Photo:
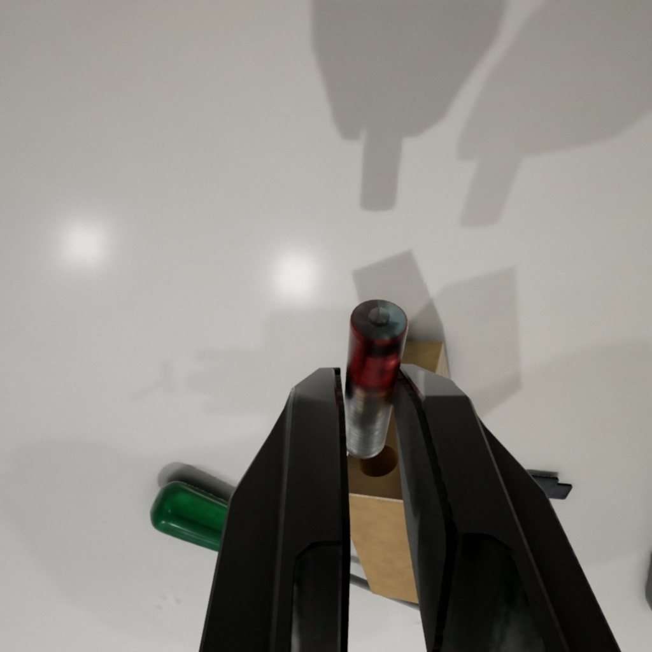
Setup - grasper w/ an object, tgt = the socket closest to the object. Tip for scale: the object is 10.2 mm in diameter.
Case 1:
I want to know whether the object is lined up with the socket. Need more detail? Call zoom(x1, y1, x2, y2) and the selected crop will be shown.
zoom(180, 320, 510, 650)
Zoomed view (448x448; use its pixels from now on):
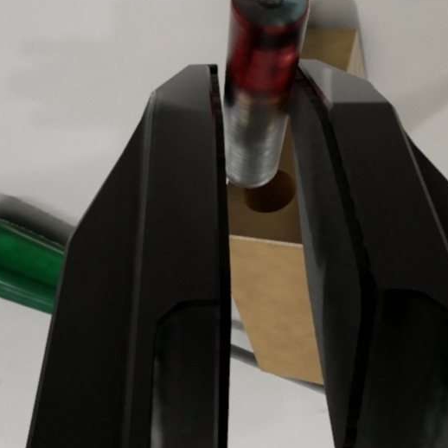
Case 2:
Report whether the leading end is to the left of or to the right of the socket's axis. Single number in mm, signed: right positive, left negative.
-2.2
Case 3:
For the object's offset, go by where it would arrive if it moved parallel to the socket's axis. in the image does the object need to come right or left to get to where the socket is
right
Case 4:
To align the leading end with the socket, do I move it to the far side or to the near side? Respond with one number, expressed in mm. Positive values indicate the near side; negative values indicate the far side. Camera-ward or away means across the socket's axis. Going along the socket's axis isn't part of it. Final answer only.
-8.4
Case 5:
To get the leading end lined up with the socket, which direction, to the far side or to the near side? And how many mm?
8.4 mm to the far side
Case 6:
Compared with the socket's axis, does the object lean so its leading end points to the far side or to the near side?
far side
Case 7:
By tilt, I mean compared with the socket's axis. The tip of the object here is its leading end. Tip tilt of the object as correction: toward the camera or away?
As correction, the tip should be tilted 17° toward the camera.
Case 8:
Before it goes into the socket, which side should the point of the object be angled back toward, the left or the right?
It should be angled back toward the right.
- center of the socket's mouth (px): (268, 190)
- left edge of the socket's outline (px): (242, 198)
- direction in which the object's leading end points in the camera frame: [-0.01, 0.66, 0.75]
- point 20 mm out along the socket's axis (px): (247, 118)
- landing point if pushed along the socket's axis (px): (267, 226)
